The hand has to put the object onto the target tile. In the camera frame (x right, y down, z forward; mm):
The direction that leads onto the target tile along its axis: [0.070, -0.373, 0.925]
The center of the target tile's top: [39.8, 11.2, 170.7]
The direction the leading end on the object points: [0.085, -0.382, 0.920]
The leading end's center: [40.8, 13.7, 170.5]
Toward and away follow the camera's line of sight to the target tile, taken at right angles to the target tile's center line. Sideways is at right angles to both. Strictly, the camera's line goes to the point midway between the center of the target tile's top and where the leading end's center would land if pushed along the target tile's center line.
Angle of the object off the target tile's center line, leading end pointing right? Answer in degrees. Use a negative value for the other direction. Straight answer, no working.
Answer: 1

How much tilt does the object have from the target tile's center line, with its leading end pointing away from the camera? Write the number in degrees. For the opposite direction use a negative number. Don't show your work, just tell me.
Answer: 0

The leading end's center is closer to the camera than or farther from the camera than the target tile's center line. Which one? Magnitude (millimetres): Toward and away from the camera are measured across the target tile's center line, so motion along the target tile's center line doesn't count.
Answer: 2 mm farther
